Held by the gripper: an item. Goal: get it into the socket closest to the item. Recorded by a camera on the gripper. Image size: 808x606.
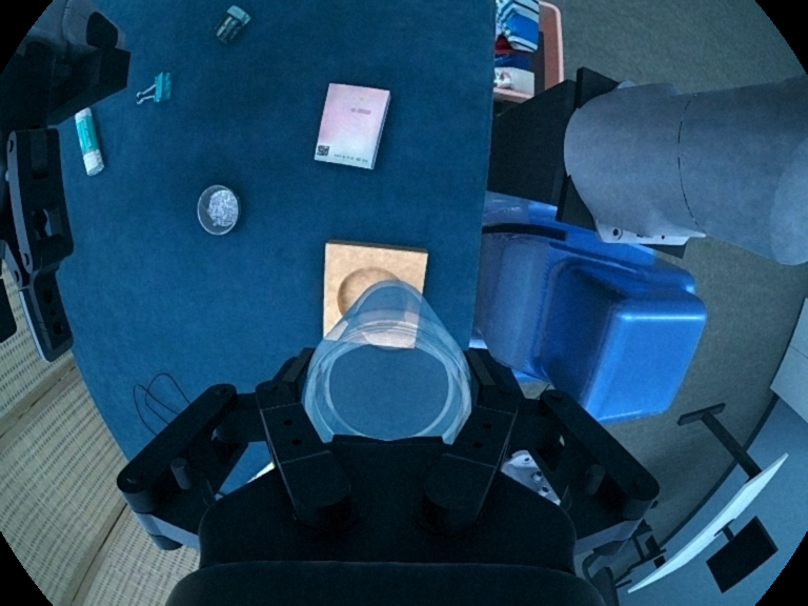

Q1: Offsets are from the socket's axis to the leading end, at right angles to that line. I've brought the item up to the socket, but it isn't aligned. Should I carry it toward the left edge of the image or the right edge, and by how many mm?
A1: The left edge, 20.1 mm
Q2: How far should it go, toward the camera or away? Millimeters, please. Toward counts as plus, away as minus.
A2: +3.2 mm
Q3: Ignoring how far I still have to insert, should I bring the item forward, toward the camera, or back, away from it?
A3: I should bring it forward.
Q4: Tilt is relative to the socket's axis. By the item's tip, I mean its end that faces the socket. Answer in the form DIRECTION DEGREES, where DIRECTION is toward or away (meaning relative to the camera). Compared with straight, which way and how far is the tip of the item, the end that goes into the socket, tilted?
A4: away 14
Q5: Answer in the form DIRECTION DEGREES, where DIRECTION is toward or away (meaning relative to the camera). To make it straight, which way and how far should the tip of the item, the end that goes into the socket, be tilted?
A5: toward 14
